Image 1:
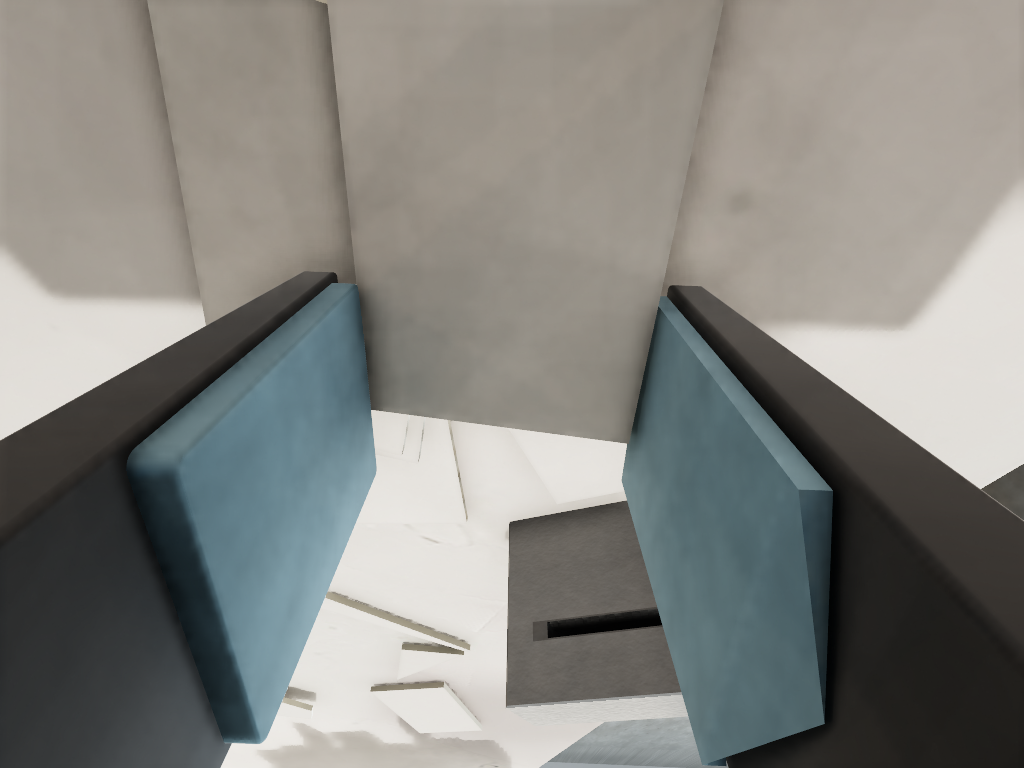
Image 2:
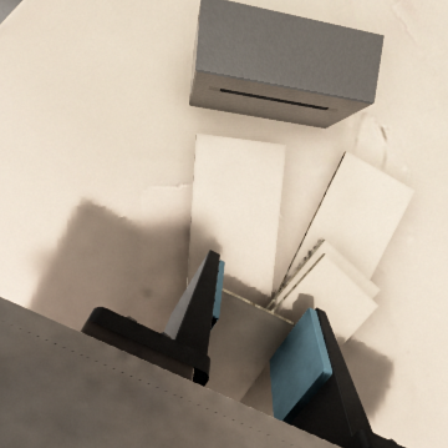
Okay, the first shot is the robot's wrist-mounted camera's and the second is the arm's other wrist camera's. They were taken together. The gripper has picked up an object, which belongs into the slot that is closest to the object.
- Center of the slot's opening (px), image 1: [626, 620]
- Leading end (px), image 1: [497, 421]
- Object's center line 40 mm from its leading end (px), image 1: [513, 91]
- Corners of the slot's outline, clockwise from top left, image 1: [547, 621], [710, 601], [714, 619], [547, 638]
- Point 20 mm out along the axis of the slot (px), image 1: [604, 586]
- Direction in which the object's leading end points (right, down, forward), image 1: [-0.06, 0.86, 0.51]
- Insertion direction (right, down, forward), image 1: [0.36, 0.65, 0.67]
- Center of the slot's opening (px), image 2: [275, 99]
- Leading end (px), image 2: [256, 305]
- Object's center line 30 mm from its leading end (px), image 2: [215, 364]
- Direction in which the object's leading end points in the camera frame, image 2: [0.54, -0.78, -0.31]
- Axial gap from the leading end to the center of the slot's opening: 71 mm
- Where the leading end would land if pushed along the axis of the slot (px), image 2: [278, 103]
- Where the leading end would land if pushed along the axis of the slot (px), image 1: [614, 606]
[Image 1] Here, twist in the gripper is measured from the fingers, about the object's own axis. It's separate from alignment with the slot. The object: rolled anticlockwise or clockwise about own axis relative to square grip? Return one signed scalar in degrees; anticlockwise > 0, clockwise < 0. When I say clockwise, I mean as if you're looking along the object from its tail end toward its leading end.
-7
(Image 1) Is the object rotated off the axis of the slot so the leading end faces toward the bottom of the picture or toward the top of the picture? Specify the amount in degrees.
Down, 15°
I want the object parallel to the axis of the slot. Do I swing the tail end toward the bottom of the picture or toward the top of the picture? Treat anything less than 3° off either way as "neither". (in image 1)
Down
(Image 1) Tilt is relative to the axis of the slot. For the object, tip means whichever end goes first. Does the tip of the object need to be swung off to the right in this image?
Yes.
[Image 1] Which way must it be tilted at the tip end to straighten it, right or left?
right
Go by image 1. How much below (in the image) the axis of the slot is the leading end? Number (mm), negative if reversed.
-4
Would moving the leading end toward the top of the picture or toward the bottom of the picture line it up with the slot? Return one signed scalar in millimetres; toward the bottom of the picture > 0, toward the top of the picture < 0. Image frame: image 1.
4
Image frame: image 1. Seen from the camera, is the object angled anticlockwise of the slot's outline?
No
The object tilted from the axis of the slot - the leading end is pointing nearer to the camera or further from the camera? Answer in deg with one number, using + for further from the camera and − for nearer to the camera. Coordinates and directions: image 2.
-12
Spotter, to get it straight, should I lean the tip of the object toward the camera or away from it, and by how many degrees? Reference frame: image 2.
Away from the camera, 12°
